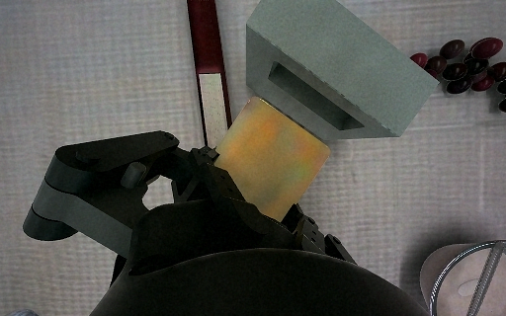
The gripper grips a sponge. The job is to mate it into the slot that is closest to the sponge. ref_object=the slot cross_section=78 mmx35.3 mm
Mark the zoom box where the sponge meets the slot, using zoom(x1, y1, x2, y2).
zoom(190, 50, 440, 300)
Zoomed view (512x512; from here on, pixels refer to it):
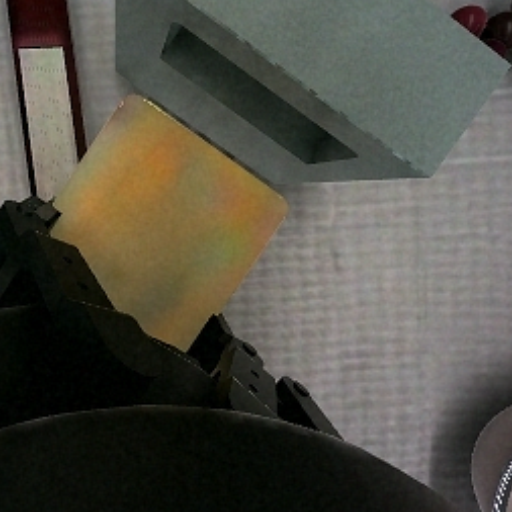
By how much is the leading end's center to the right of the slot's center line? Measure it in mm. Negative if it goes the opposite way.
-3.9
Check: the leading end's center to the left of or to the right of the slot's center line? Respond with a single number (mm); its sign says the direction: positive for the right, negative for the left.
-3.9
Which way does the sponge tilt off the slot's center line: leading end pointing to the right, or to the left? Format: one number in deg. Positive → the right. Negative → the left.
-0.2
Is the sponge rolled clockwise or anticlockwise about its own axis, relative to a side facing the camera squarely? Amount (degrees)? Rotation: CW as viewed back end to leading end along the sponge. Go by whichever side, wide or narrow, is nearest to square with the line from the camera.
clockwise, 9.7°
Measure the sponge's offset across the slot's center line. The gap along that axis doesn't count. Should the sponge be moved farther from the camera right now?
No
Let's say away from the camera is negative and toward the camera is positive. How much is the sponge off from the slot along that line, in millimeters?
-4.9 mm
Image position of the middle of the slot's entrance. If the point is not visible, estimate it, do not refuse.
[250, 102]
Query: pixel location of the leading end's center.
[204, 151]
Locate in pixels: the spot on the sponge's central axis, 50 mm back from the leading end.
[133, 255]
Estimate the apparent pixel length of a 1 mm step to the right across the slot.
2.7
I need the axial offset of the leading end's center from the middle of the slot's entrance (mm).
23.3 mm
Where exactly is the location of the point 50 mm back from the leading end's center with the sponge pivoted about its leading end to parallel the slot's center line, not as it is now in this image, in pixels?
[133, 255]
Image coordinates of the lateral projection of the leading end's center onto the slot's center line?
[214, 154]
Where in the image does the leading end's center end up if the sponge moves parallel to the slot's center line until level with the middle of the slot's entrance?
[238, 101]
